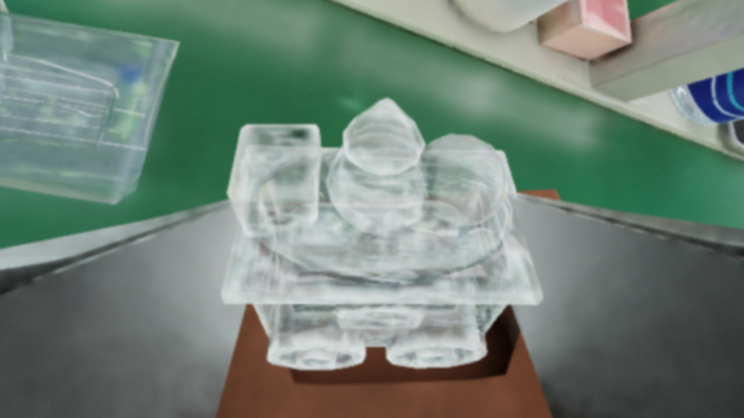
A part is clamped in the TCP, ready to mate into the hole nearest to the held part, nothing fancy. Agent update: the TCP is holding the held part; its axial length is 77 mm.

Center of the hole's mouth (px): x=395, y=307
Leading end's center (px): x=374, y=297
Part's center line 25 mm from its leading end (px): x=374, y=258
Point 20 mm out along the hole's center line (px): x=394, y=264
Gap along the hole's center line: 3.8 mm
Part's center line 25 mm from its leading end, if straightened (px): x=368, y=240
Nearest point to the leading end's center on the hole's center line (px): x=395, y=299
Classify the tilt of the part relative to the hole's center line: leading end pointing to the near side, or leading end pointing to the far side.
Far side
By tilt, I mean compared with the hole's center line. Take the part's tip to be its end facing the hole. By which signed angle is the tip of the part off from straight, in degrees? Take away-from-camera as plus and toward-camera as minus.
+10°
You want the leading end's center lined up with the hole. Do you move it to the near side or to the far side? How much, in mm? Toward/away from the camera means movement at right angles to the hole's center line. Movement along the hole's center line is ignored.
Near side, 0.9 mm
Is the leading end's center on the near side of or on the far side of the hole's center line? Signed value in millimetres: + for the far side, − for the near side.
0.9
